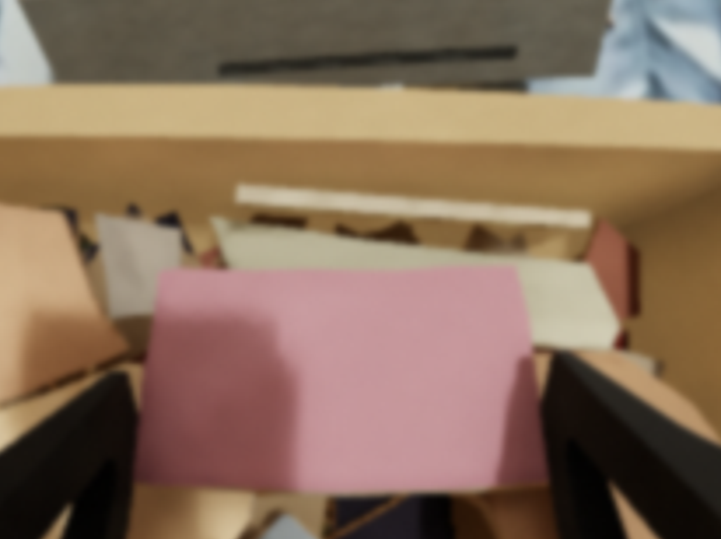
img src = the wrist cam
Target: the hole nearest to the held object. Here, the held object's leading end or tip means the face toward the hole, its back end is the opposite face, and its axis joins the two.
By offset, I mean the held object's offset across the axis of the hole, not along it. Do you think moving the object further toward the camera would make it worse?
No

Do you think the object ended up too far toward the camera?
No

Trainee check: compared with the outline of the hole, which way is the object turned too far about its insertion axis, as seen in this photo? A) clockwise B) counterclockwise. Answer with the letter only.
A

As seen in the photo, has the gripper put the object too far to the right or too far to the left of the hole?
It has put it too far to the left.
